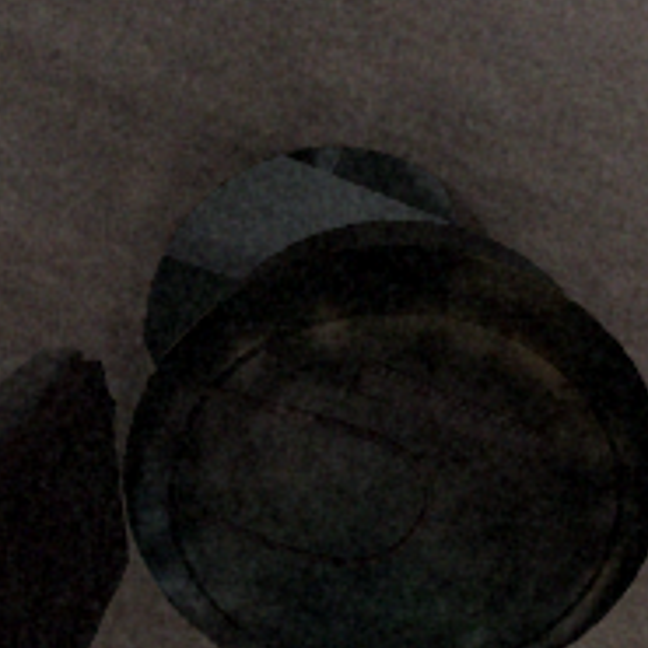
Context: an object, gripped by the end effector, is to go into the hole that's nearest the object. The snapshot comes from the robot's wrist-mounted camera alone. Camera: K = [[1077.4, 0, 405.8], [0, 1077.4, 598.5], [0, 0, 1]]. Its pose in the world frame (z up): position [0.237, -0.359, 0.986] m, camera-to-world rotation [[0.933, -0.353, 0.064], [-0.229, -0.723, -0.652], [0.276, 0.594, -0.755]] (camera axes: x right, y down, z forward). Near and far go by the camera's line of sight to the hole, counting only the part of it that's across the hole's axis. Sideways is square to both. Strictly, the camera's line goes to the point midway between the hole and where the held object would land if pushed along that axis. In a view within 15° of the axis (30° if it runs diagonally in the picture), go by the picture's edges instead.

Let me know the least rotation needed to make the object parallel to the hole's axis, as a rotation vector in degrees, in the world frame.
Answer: [2, 15, 0]
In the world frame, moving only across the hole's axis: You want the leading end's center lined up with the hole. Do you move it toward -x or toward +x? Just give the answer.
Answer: -x
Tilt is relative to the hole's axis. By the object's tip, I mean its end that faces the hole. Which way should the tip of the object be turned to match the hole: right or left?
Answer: Left
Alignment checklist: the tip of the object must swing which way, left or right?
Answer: left
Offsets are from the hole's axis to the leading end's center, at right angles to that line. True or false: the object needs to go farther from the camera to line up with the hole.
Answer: True
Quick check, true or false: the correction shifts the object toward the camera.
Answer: False
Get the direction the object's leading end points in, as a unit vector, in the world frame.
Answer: [0.25, -0.03, -0.97]
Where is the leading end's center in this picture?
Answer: (396, 426)
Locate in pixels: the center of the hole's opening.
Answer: (332, 340)
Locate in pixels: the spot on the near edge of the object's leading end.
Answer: (298, 238)
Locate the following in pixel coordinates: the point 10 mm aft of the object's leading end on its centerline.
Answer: (398, 482)
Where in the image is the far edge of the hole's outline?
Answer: (407, 473)
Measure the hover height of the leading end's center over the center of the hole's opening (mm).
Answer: 27
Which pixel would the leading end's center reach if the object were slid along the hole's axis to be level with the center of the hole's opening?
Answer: (335, 318)
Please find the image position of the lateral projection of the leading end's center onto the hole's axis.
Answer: (392, 451)
